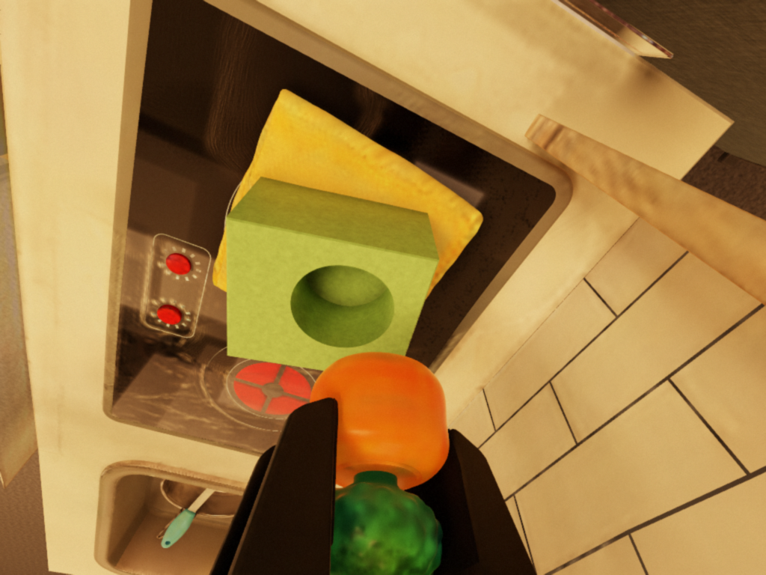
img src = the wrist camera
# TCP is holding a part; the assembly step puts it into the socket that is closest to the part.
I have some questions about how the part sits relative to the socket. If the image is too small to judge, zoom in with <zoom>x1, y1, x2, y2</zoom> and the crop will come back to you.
<zoom>210, 105, 680, 575</zoom>
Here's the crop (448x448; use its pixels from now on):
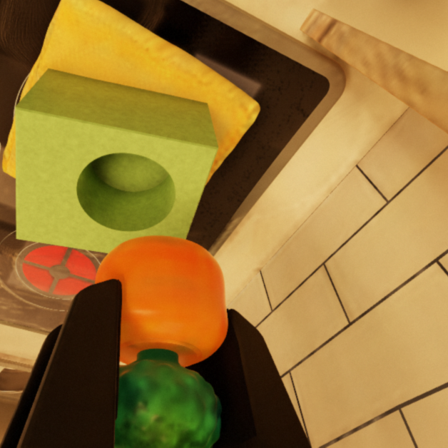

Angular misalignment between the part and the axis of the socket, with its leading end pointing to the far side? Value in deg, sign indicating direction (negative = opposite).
-10.9

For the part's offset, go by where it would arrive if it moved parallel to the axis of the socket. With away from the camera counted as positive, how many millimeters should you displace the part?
7.2 mm
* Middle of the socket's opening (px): [126, 194]
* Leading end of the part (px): [160, 265]
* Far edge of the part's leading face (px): [155, 292]
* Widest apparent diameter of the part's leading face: 112 px
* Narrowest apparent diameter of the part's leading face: 59 px
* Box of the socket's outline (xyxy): [76, 152, 175, 231]
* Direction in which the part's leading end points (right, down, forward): [0.02, -0.71, 0.71]
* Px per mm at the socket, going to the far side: 1.9
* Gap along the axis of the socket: 4.24 cm
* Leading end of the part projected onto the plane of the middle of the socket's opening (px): [161, 183]
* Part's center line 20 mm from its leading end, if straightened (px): [159, 326]
